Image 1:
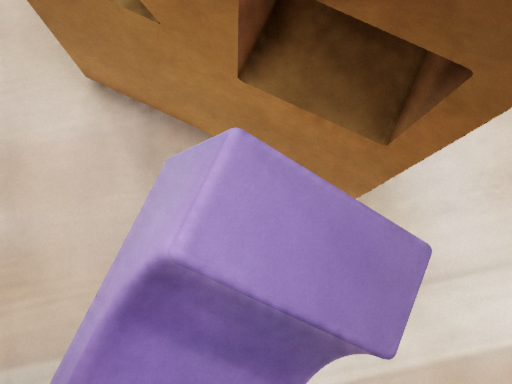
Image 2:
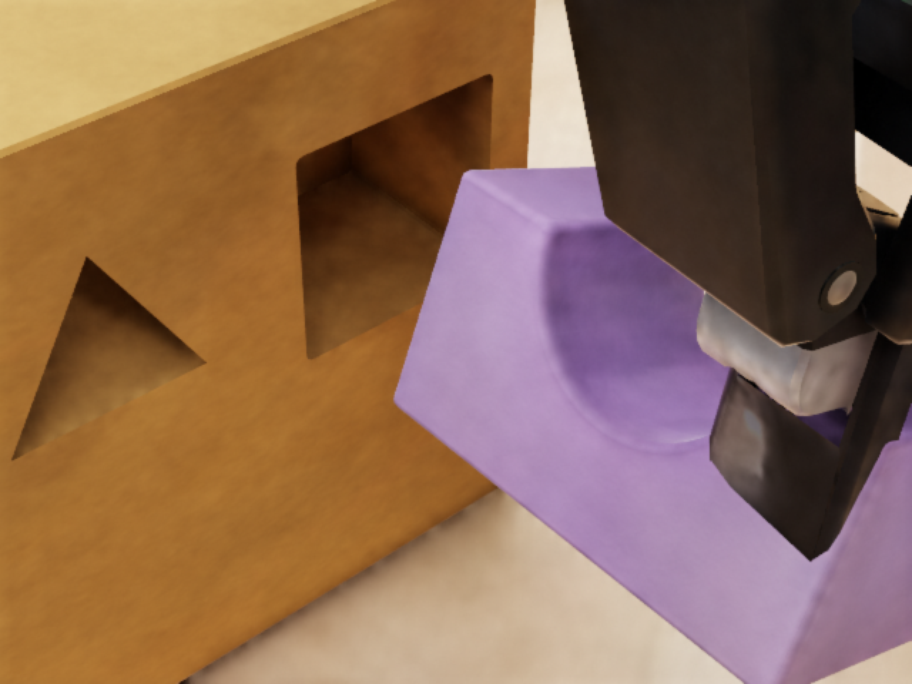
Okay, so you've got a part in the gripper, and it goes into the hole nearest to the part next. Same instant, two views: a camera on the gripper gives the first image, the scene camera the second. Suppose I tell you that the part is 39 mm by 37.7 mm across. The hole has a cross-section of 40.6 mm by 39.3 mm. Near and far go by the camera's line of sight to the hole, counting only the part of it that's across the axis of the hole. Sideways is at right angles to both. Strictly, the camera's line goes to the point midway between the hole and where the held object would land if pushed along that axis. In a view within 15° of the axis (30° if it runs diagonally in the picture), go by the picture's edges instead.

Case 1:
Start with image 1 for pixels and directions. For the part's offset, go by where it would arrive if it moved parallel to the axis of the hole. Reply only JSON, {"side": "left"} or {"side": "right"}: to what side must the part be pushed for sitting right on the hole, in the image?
{"side": "left"}
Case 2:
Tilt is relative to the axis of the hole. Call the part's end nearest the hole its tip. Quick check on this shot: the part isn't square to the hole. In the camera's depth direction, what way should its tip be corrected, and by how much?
Toward the camera, 2°
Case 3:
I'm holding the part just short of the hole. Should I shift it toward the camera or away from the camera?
I should shift it away from the camera.
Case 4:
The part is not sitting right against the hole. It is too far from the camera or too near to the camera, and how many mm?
Too near to the camera, by 2 mm.
